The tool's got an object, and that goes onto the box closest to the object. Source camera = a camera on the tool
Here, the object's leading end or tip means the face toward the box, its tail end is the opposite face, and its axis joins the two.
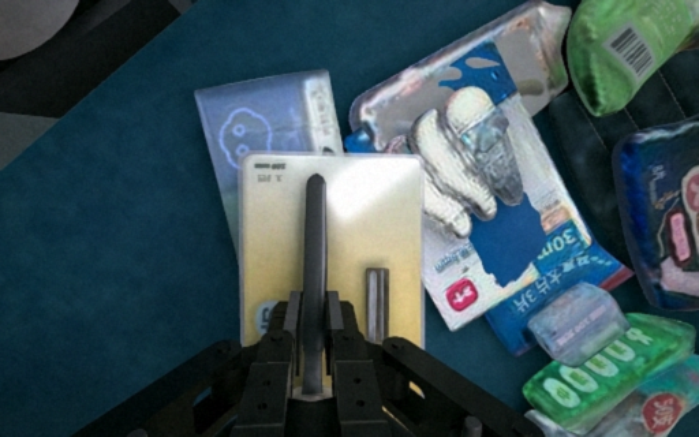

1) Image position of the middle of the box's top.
(310,302)

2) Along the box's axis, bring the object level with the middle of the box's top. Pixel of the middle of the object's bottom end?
(329,299)

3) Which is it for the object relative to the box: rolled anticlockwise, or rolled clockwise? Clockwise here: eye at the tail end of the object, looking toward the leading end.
clockwise

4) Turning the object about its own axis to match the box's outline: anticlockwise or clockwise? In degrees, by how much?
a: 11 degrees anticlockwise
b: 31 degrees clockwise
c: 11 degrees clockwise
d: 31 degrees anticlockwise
a

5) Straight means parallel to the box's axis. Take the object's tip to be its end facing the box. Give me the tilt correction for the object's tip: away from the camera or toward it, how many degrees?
Toward the camera, 12°

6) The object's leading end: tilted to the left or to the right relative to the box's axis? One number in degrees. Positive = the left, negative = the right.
-1

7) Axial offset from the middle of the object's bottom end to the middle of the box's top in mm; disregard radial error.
41.6 mm

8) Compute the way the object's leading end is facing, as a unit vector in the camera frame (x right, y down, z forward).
[-0.09, 0.01, 1.00]

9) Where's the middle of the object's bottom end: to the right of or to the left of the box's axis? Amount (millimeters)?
12.3 mm right

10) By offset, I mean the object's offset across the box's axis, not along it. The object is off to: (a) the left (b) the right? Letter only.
b

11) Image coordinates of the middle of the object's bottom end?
(333,332)

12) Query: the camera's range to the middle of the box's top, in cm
23.8 cm
